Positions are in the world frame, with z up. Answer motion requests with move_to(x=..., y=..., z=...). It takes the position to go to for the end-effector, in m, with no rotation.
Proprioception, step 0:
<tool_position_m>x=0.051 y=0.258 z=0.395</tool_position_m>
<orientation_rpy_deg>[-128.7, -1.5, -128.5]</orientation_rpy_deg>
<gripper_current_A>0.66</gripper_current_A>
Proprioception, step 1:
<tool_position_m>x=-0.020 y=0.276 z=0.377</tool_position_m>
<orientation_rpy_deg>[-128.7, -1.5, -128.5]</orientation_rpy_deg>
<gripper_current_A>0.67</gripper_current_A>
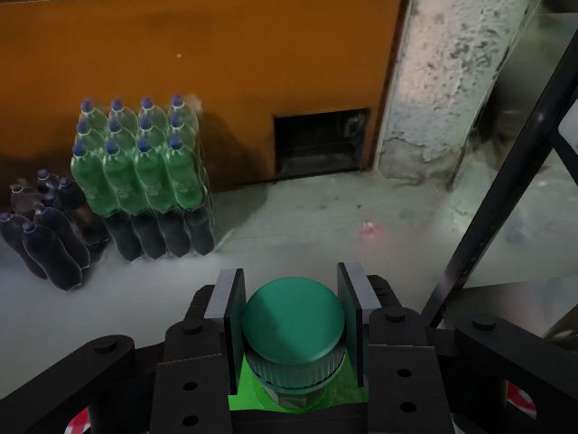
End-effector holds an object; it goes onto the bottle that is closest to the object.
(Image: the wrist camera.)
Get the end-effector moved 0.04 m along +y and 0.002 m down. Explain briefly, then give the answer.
Now at x=-0.020 y=0.276 z=0.377
Move by x=0.000 y=0.040 z=-0.002
x: -0.020 + 0.000 = -0.020
y: 0.276 + 0.040 = 0.316
z: 0.377 - 0.002 = 0.375
=> move_to(x=-0.020, y=0.316, z=0.375)
